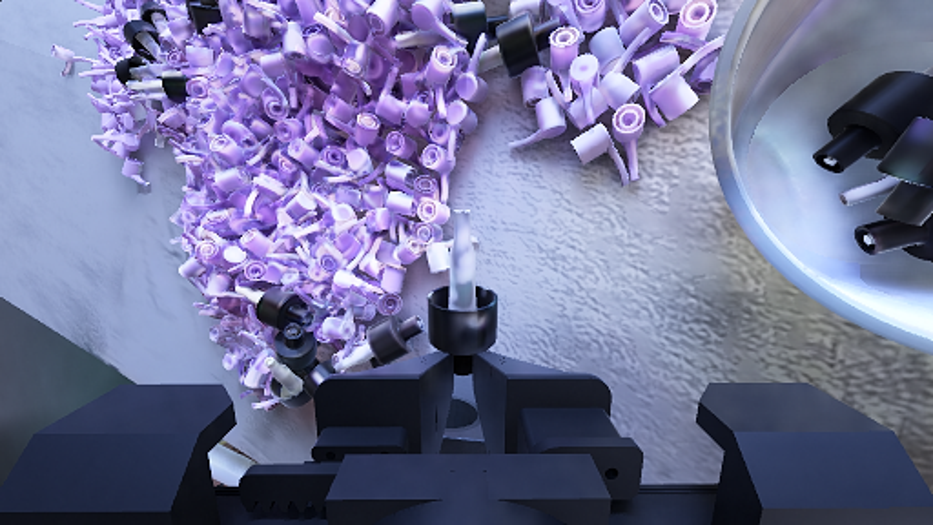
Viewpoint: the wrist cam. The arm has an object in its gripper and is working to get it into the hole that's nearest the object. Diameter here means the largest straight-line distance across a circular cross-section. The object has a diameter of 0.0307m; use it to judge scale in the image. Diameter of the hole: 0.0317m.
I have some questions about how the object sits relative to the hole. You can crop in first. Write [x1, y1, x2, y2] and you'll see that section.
[320, 115, 730, 525]
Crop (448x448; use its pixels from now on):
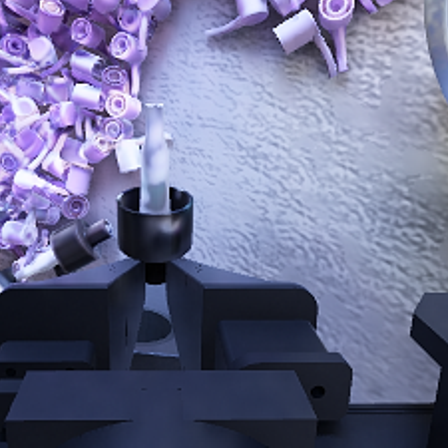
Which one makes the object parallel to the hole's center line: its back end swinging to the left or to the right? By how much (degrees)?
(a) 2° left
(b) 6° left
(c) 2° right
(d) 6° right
d
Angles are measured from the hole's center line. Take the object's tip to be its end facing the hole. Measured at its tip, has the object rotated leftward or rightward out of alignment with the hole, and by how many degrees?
Rightward, 6°
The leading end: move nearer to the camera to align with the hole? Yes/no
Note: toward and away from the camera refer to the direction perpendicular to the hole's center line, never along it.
no
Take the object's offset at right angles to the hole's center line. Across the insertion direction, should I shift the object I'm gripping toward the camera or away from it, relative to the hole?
I should shift it away from the camera.
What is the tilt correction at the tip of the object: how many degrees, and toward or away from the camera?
14° toward the camera
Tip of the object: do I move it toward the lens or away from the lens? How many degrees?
Toward the lens, 14°
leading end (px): (155, 275)
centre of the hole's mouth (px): (138, 324)
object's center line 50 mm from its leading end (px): (154, 162)
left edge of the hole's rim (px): (105, 320)
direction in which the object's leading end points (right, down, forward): [0.00, 0.96, 0.29]
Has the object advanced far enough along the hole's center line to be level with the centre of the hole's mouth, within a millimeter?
no
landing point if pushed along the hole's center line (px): (147, 343)
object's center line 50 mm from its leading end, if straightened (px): (168, 158)
